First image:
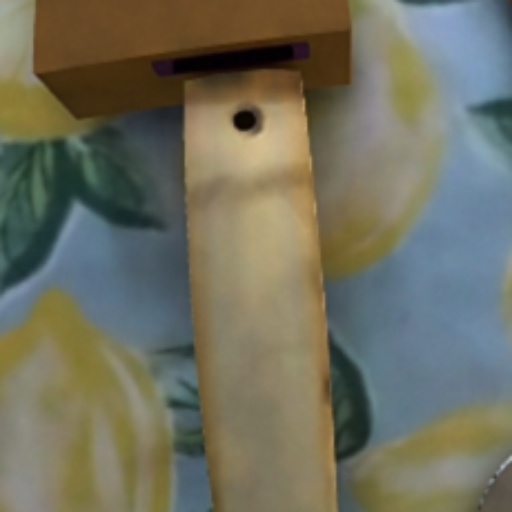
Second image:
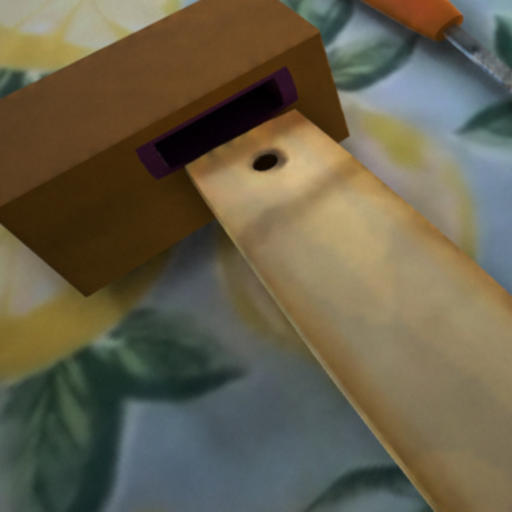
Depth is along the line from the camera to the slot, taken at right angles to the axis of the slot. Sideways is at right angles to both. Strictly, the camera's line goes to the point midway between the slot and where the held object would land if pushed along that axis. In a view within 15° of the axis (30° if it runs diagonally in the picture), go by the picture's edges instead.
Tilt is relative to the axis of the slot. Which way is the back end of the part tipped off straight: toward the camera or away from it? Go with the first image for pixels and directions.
The back end is tipped toward the camera.
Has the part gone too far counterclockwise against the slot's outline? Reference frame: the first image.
No
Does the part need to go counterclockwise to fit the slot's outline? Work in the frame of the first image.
Yes
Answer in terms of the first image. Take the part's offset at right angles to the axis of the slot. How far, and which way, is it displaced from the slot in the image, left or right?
2 mm right
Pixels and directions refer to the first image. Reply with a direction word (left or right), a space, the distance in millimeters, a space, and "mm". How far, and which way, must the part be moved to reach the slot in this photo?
left 2 mm
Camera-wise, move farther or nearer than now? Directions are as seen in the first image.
Nearer
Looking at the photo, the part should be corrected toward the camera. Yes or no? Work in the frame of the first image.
Yes
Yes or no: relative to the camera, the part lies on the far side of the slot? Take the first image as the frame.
Yes
